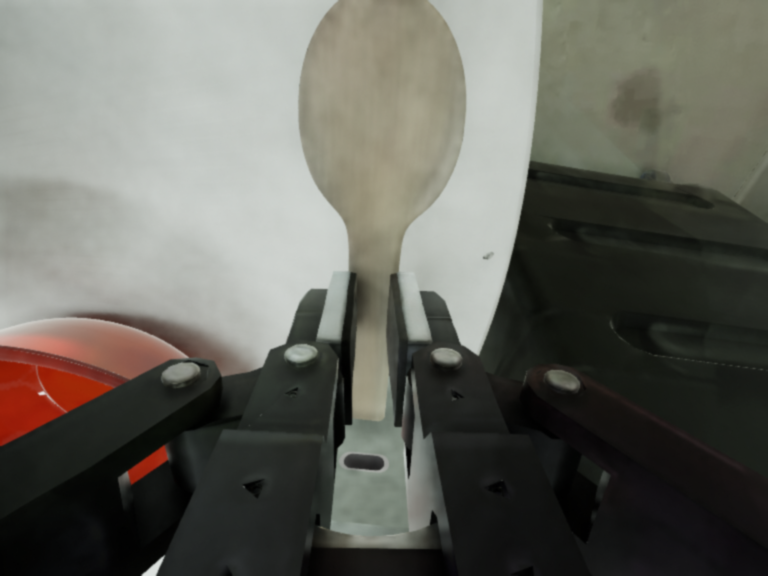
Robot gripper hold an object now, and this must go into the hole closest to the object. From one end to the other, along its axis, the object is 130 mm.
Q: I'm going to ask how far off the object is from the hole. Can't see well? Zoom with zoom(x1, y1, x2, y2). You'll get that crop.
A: zoom(260, 310, 470, 520)
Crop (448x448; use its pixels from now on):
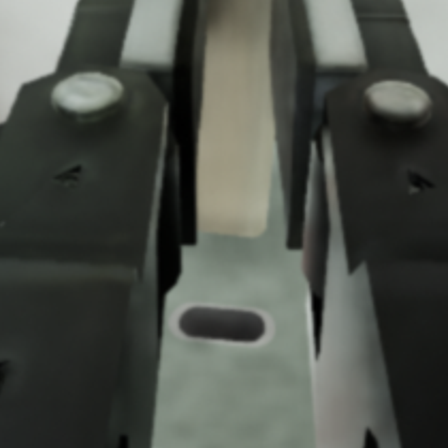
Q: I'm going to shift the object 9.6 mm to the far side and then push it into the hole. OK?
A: No. That move goes the wrong way. Swing the object's back end 6 degrees to the far side, pivoting on its leading end. Move the object 9.6 mm to the near side. Then slide it straight in.
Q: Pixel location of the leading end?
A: (225, 225)
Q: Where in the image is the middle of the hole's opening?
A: (221, 323)
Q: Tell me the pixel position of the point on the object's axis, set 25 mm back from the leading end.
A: (229, 136)
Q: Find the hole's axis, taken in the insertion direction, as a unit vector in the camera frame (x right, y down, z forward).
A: [-0.04, 0.82, 0.57]
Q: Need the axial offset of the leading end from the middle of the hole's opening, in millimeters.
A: 14.0 mm
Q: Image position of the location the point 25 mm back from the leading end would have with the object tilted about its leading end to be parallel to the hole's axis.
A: (226, 122)
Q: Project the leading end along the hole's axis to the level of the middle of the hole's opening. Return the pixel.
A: (224, 275)
